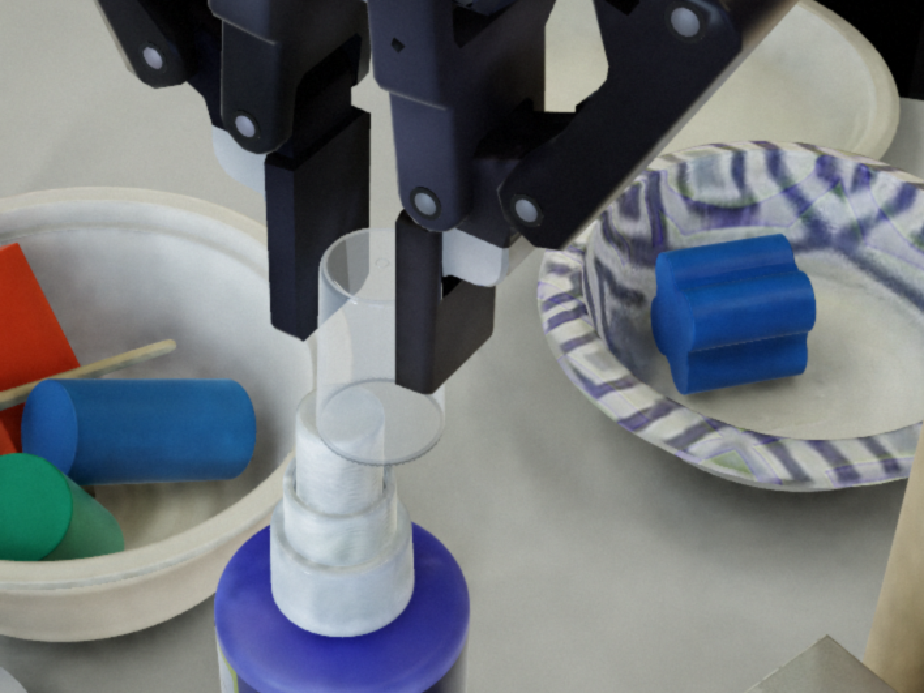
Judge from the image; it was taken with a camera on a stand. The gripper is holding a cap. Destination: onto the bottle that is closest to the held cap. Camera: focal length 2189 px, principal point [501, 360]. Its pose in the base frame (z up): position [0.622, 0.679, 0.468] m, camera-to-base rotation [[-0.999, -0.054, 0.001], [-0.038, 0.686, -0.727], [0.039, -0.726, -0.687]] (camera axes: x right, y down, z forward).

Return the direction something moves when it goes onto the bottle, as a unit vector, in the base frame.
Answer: [0.00, 0.00, -1.00]
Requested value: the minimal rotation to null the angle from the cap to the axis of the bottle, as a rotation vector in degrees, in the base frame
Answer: [-2, 0, 0]
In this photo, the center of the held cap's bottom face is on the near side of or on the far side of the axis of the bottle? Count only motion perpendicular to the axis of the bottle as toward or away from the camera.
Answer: Near side
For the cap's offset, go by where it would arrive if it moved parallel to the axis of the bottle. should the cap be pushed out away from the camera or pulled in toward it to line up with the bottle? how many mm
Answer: pushed out away from the camera, 3.6 mm
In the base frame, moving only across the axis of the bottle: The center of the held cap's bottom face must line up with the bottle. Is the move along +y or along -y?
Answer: -y
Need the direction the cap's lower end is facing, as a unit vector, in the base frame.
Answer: [0.01, 0.03, -1.00]
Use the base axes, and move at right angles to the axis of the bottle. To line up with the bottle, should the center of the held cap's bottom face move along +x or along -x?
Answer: +x
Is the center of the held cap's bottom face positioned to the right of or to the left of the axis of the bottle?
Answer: Right
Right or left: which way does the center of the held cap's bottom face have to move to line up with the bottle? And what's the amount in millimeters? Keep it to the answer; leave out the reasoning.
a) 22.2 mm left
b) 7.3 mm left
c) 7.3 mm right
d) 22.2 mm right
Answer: b
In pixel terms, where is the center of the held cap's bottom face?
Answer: [380, 421]
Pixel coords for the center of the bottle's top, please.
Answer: [339, 411]
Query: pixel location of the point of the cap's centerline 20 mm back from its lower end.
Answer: [381, 338]
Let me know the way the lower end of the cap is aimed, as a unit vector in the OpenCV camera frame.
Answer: [-0.05, 0.74, 0.67]
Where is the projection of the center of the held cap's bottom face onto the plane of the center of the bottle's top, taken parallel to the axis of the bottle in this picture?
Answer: [380, 425]
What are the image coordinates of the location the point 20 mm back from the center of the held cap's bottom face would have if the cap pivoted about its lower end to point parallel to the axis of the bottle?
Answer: [380, 340]
